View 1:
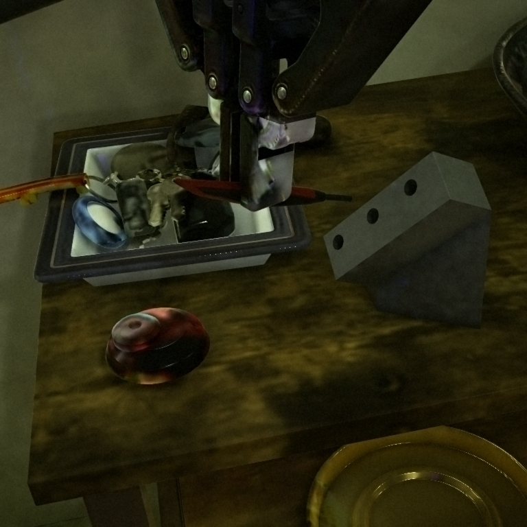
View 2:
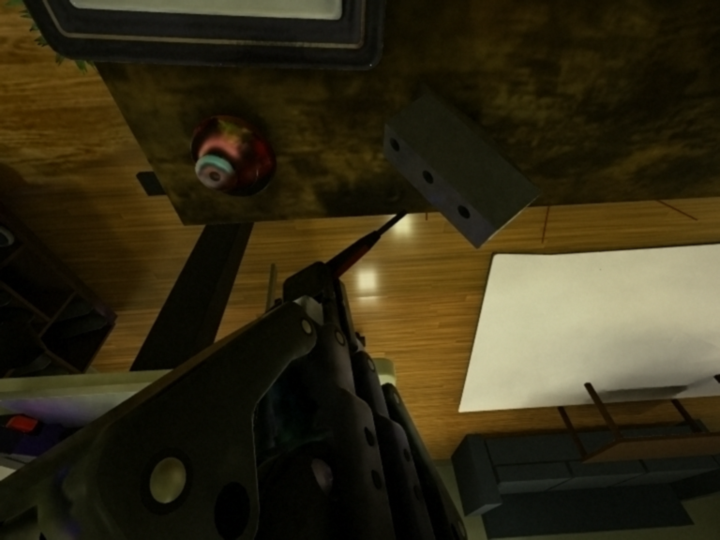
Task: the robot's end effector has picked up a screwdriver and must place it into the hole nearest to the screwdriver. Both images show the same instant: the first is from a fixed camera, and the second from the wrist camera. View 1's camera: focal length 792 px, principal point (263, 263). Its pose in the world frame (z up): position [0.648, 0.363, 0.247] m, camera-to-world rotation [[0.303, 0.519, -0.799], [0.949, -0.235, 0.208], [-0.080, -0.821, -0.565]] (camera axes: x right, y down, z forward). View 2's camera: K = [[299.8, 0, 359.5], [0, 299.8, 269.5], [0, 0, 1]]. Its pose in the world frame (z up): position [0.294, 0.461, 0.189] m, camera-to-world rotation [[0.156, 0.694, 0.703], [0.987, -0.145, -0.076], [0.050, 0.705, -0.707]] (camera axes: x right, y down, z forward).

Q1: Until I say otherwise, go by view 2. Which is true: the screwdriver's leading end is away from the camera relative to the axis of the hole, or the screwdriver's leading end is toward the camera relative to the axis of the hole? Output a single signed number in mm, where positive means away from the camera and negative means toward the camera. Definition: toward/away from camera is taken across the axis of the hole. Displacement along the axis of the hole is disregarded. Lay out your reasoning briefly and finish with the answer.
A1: View 2: leading end at (405, 211), hole at (427, 177)
View 1: leading end at (349, 198), hole at (372, 216)
Let g be the gap along the axis, d the offset away from view 2's camera, and s the offset downward in view 2
s ≈ 6.1 mm
In view 2 it looks 16.3 mm out along the axis: 0.87 g + 0.49 d - 0.01 s = 16.3
In view 1 it looks -5.1 mm across the axis (down is positive): 0.93 d - 0.38 s = -5.1
Solving: g = 20.5 mm, d = -3.0 mm
=> -3.0
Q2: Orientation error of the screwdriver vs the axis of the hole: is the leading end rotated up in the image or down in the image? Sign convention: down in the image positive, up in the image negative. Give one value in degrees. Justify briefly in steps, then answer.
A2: Leading end at (405, 211)
30 mm back along its center line: (354, 253)
If it were straight, that would be at (354, 251)
The difference has a component of 2.0 px down in the image
At about 2.25 px/mm, that's 2.0 / 2.25 = 0.9 mm
Its back end leans asin(0.9 / 30) = 2° that way, so its leading end points up in the image
=> -2
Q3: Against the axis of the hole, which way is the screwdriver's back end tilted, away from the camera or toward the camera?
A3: Away
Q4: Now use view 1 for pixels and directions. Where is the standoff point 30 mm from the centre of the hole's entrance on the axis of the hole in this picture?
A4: (323, 205)
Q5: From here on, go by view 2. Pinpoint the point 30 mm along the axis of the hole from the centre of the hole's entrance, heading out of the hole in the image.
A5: (379, 214)
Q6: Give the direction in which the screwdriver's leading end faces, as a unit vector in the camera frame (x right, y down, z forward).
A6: [0.77, -0.64, 0.03]
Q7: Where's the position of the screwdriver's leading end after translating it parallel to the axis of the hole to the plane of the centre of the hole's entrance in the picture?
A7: (438, 185)
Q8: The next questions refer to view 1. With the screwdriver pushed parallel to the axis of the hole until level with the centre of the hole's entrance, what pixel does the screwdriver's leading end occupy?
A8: (382, 206)
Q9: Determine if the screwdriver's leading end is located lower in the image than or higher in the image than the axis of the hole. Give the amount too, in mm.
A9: Higher, 5.2 mm
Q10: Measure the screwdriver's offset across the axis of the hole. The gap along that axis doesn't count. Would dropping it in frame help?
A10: Yes
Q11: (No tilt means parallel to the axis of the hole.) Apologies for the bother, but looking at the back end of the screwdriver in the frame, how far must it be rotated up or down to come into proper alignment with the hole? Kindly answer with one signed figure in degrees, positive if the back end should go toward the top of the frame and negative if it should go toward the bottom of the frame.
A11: +6°
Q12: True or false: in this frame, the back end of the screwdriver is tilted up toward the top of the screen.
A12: False
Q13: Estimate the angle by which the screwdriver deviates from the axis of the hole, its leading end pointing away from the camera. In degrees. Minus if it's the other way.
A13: 4
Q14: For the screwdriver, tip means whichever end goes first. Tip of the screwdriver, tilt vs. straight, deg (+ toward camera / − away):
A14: -4°
